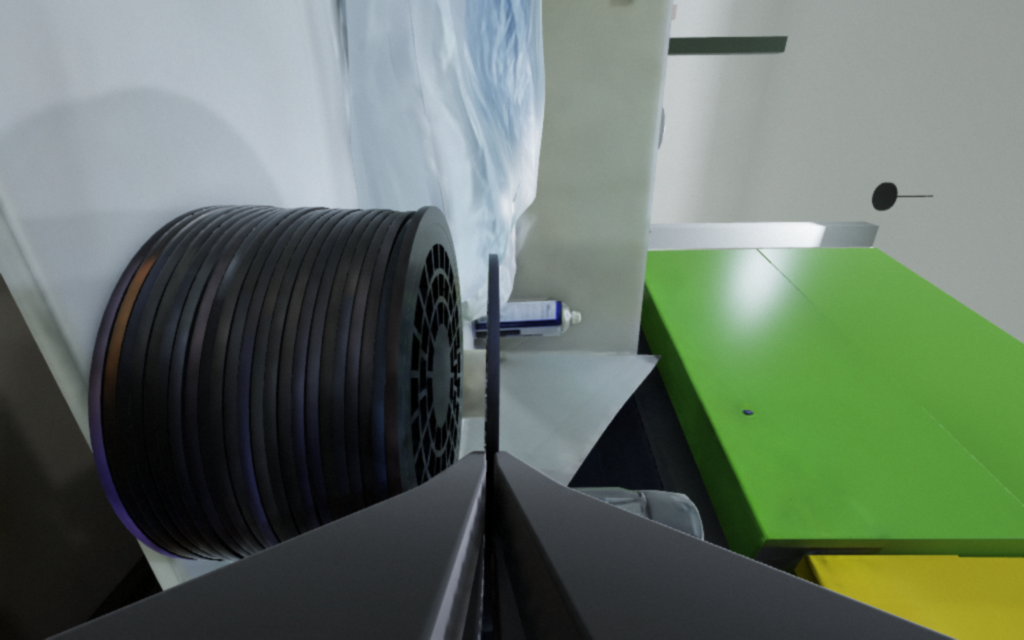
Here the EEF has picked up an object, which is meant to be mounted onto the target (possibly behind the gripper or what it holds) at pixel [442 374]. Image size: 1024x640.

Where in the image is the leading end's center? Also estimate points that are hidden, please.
(485, 424)
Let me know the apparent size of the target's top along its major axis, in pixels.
356
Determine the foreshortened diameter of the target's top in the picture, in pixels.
66
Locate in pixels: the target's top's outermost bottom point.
(438, 552)
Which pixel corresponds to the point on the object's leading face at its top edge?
(488, 261)
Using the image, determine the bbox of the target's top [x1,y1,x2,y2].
[397, 205, 463, 561]
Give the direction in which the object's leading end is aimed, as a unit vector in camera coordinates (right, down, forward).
[-1.00, -0.02, -0.06]
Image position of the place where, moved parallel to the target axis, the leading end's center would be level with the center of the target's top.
(440, 424)
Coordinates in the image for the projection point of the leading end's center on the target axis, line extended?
(485, 374)
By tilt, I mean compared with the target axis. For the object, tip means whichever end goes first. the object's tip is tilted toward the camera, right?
yes
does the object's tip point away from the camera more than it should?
no
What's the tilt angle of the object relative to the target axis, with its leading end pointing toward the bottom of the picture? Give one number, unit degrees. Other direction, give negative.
-1
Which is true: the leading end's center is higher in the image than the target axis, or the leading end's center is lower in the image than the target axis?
Lower
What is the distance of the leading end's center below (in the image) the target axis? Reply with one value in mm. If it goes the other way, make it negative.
14.7
